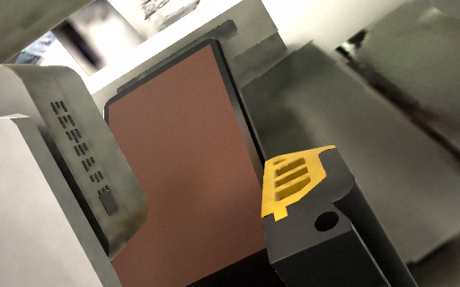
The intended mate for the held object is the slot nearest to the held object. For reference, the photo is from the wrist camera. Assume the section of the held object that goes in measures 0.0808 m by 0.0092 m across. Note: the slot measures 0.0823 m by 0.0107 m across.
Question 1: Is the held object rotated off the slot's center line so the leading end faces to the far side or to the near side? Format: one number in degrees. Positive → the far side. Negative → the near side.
-11
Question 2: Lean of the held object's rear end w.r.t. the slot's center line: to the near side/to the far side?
far side
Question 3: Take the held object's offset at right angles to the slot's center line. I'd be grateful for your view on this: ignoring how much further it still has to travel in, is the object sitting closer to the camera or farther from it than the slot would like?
farther
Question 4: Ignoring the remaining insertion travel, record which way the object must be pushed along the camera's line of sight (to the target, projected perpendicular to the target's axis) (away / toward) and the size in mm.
Toward, 6.6 mm
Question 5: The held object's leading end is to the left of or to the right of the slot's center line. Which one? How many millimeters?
left, 9.1 mm
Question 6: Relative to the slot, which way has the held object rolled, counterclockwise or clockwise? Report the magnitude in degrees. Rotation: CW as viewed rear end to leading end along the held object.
0°
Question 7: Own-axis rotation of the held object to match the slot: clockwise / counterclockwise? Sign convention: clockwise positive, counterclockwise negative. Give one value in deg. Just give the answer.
0
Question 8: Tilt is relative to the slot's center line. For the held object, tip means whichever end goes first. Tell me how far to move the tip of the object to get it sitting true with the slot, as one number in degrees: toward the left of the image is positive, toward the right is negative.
-6°
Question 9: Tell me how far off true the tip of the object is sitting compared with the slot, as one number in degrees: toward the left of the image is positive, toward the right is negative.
6°
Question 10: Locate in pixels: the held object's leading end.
(160, 73)
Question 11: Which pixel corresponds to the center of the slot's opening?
(176, 62)
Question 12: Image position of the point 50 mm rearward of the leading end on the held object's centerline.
(170, 127)
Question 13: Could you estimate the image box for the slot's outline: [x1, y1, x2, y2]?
[114, 17, 240, 102]
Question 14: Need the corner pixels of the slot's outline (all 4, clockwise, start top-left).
(114, 90), (231, 17), (240, 32), (125, 102)
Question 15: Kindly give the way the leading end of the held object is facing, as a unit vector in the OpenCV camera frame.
[-0.16, -0.62, 0.77]
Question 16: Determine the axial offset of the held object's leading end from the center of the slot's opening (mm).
1.5 mm
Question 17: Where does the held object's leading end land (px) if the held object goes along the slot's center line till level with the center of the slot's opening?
(160, 72)
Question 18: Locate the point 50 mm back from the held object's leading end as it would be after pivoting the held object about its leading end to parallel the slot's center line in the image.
(159, 113)
